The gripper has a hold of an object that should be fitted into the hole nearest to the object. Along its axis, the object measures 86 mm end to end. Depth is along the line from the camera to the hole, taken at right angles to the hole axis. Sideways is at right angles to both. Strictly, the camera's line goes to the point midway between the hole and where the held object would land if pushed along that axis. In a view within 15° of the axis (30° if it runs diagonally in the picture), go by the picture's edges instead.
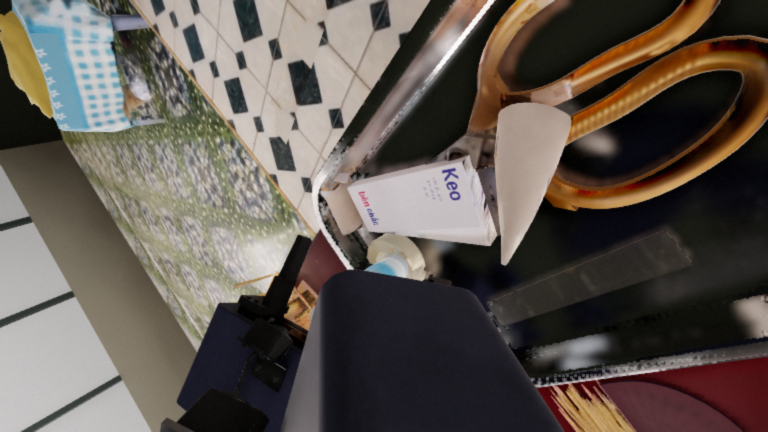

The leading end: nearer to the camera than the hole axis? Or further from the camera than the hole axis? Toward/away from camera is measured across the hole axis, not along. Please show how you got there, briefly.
Leading end at x=394, y=268, hole at x=388, y=267
Gap along the axis ≈ 9.5 mm
Pushed straight in, it lands at x=402, y=262
Its miss has a component of 14.3 px nearer to the camera
Scale that way ≈ 0.83 px/mm
Offset = 14.3 / 0.83 = 17.2 mm
Final answer: nearer
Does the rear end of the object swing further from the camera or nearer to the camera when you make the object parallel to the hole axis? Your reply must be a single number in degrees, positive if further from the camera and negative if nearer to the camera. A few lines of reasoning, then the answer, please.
Leading end at x=394, y=268
10 mm back along its center line: x=388, y=273
If it were straight, that would be at x=386, y=275
The difference has a component of 2.7 px nearer to the camera
At about 0.87 px/mm, that's 2.7 / 0.87 = 3.1 mm
Its rear end leans asin(3.1 / 10) = 18° that way, so its leading end points further from the camera
Final answer: 18
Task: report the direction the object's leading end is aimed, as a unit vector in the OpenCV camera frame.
[0.46, -0.18, 0.87]
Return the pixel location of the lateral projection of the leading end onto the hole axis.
x=381, y=273
